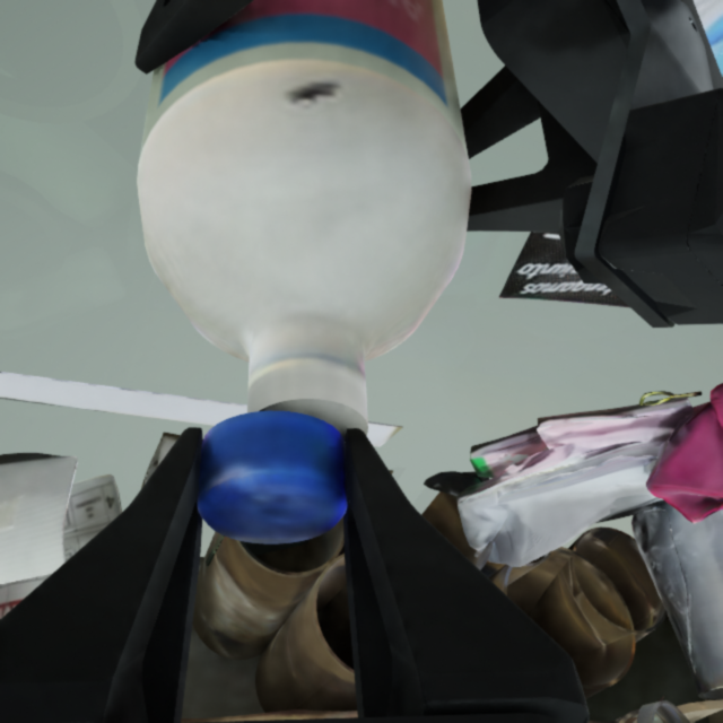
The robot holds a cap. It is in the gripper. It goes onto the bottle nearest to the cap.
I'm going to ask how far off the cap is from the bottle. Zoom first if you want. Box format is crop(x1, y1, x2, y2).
crop(150, 280, 480, 610)
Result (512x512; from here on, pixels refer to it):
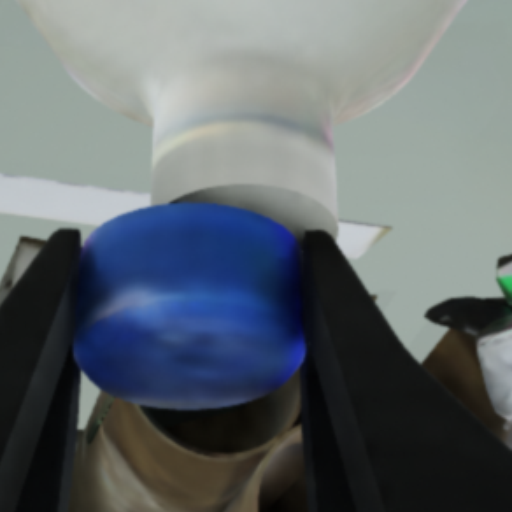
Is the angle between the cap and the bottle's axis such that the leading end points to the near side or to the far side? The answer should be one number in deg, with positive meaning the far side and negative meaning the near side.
0
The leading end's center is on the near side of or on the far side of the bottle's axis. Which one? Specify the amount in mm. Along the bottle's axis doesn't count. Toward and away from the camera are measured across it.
2.9 mm to the far side
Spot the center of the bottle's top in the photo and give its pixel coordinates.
(244, 234)
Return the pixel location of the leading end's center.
(192, 259)
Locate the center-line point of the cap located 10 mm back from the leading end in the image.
(190, 330)
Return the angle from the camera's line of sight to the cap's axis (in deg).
61
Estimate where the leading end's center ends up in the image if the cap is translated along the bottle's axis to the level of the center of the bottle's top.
(192, 245)
